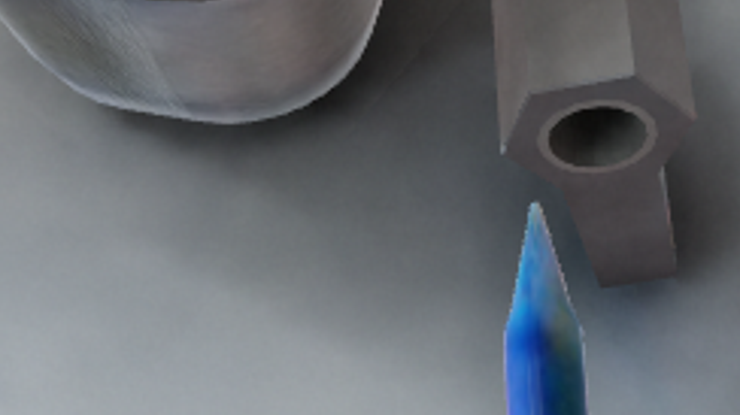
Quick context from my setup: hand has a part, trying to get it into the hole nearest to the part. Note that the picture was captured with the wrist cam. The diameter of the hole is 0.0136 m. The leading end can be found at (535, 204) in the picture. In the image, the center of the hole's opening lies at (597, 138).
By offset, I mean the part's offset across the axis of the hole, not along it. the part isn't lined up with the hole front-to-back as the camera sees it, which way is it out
forward, toward the camera

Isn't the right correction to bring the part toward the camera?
No
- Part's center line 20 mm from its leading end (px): (544, 346)
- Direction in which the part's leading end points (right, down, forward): [-0.08, -0.91, 0.41]

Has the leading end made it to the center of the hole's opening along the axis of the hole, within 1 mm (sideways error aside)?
No
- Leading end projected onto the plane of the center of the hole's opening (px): (528, 112)
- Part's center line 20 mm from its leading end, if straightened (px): (545, 346)
